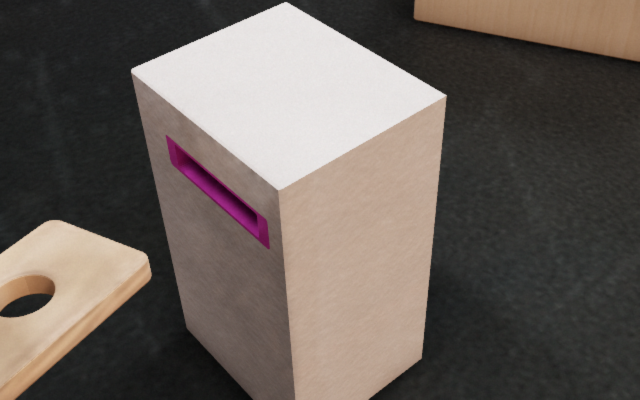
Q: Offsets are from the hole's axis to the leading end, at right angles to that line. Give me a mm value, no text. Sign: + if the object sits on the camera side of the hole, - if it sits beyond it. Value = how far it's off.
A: -4.6
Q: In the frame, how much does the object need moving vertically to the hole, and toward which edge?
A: 1.1 mm, toward the bottom edge
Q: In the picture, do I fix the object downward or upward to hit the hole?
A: Fix it downward in the picture.
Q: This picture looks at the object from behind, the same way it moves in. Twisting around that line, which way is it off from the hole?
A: Counterclockwise.
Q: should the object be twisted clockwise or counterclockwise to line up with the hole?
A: clockwise
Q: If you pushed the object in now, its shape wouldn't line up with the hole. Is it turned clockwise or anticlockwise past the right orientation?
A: It's turned anticlockwise past it.
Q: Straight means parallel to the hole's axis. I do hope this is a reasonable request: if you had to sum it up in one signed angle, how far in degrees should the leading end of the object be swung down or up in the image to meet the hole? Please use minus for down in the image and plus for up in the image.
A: -9°
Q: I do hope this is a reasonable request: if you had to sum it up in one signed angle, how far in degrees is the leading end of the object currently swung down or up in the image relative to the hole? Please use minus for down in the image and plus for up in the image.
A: +9°
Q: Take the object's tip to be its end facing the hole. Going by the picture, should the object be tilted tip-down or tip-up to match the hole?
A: tip-down
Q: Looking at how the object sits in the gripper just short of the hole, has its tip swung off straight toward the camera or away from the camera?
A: Its tip has swung 18° away from the camera.
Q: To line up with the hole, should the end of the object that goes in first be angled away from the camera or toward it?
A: toward
